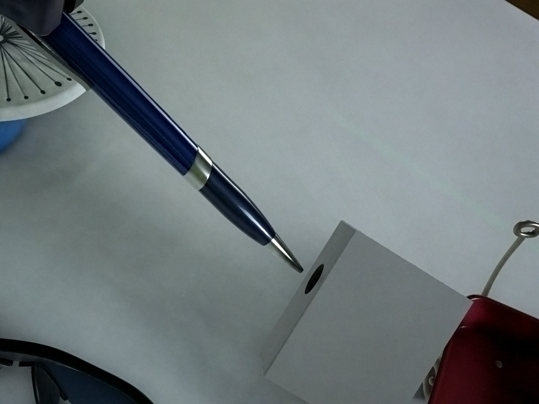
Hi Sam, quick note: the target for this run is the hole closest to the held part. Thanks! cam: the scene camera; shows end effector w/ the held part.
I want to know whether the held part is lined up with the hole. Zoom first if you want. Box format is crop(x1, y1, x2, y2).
crop(210, 170, 370, 330)
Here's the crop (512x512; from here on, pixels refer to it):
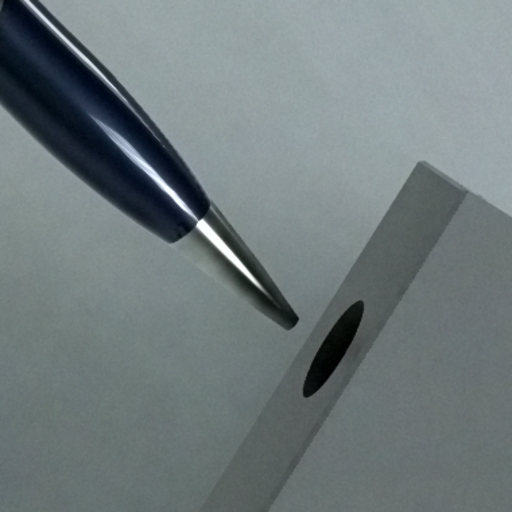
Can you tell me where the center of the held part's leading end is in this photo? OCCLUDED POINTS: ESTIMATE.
(292, 323)
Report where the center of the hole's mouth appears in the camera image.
(333, 348)
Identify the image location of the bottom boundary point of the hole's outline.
(304, 397)
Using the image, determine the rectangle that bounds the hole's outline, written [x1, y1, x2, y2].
[302, 300, 364, 397]
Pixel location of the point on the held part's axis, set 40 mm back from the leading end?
(23, 58)
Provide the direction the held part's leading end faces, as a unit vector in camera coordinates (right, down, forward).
[0.68, 0.68, 0.28]
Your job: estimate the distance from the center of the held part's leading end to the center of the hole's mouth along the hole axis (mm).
3.6 mm
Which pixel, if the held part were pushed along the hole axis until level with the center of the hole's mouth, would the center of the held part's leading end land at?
(321, 341)
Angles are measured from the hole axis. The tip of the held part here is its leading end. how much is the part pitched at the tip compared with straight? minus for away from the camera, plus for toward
-10.6°
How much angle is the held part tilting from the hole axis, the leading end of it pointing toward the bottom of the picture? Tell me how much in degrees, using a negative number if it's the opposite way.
12.5
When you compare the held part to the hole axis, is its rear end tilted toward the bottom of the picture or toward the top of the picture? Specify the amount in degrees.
Up, 12.5 degrees
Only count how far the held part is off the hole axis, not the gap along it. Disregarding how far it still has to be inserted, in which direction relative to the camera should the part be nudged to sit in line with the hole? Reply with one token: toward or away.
toward
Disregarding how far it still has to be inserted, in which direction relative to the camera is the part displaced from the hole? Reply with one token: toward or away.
away
